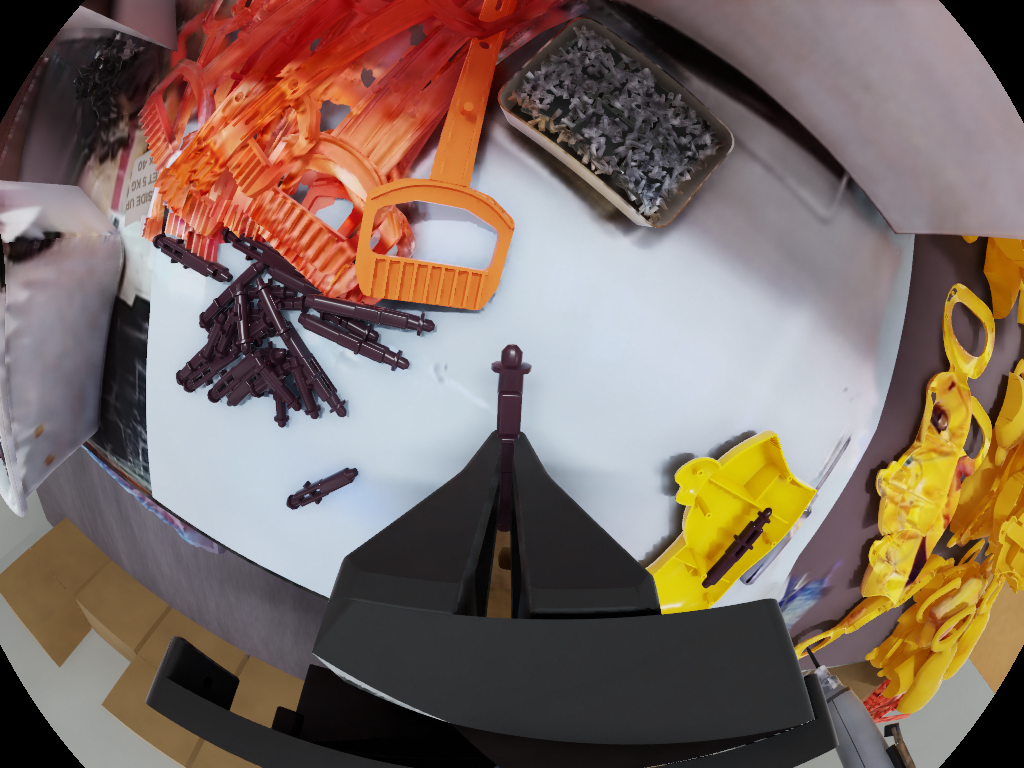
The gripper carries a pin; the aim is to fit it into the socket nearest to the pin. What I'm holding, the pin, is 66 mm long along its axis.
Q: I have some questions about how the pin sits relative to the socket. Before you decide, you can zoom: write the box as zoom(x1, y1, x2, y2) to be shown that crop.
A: zoom(420, 420, 600, 600)
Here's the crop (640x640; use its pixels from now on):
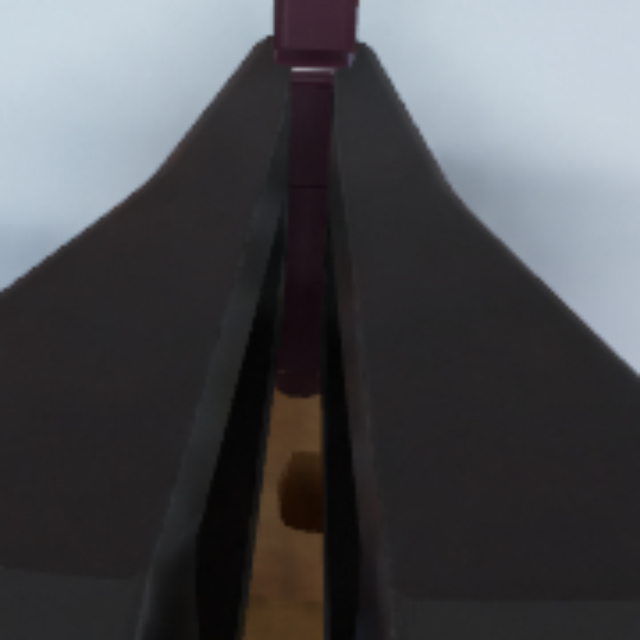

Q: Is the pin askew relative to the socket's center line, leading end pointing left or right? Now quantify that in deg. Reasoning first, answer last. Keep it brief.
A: Leading end at (300, 383)
30 mm back along its center line: (311, 126)
If it were straight, that would be at (344, 126)
The difference has a component of 32.2 px left
At about 11.15 px/mm, that's 32.2 / 11.15 = 2.9 mm
Its rear end leans asin(2.9 / 30) = 6° that way, so its leading end points right
=> 6° right

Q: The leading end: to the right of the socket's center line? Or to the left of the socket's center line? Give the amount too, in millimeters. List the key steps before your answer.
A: Leading end at (300, 383), socket at (326, 492)
Gap along the axis ≈ 14.9 mm
Pushed straight in, it lands at (282, 488)
Its miss has a component of 44.3 px left
Scale that way ≈ 9.45 px/mm
Offset = 44.3 / 9.45 = 4.7 mm
=> 4.7 mm left
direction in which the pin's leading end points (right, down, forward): [-0.04, 0.94, 0.33]
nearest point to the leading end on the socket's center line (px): (347, 388)
